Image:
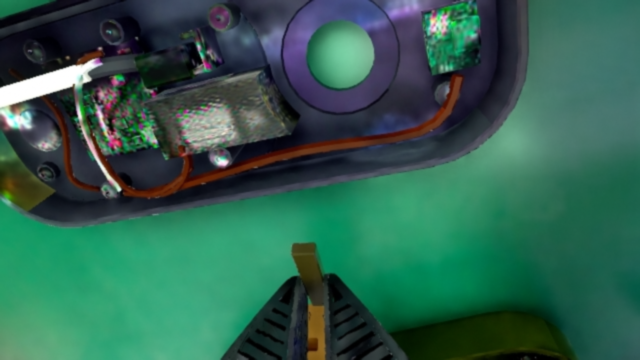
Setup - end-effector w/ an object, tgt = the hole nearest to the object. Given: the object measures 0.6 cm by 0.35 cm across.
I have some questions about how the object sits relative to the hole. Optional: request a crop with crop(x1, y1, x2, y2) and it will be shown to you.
crop(240, 220, 380, 360)
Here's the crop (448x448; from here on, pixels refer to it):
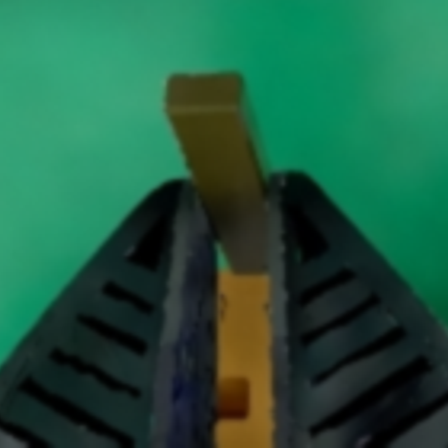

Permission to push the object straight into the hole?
No. Swing the object's tail end 2.2° right and 7.3° down in the image, pivoting on its leading end. Move the object 7.6 mm left and 7.5 mm down in the image. Then guide it straight in.

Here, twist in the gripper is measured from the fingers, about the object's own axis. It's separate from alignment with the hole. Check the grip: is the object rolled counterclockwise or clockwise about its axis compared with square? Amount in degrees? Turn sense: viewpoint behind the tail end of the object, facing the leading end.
3.0° clockwise

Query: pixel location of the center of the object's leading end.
(262, 258)

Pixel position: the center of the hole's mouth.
(217, 398)

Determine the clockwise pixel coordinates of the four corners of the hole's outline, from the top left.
(186, 376), (249, 376), (248, 420), (184, 420)

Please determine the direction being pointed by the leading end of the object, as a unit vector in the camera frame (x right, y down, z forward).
[0.16, 0.65, 0.74]

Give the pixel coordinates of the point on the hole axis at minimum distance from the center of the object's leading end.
(179, 344)
